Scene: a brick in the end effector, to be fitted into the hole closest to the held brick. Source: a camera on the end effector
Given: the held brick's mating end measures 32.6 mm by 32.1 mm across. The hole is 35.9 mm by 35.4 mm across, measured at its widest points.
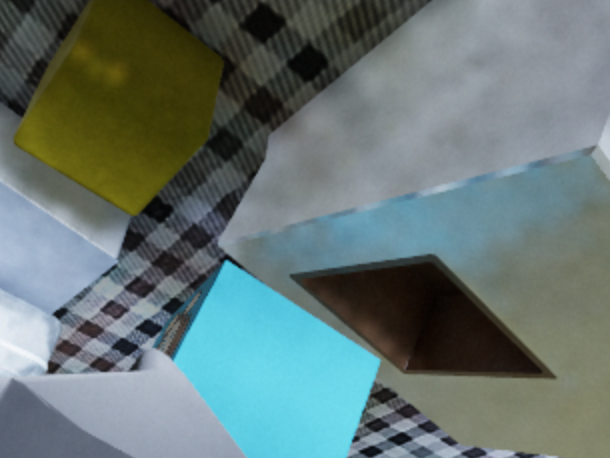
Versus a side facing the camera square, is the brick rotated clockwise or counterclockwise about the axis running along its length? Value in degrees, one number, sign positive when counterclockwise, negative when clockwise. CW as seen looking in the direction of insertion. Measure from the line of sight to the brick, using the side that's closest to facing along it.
-14
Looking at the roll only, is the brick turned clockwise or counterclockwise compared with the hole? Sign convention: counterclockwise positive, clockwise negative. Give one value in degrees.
+17
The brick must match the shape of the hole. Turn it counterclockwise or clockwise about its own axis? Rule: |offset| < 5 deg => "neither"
Clockwise
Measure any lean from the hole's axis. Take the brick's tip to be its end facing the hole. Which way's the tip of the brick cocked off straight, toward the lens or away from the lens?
Away
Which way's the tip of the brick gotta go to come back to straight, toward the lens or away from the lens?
Toward
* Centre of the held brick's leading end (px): (266, 338)
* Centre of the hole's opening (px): (416, 324)
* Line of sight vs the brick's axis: 62 deg
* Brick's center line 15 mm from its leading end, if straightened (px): (230, 409)
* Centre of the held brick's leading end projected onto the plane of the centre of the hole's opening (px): (303, 265)
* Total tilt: 9 deg
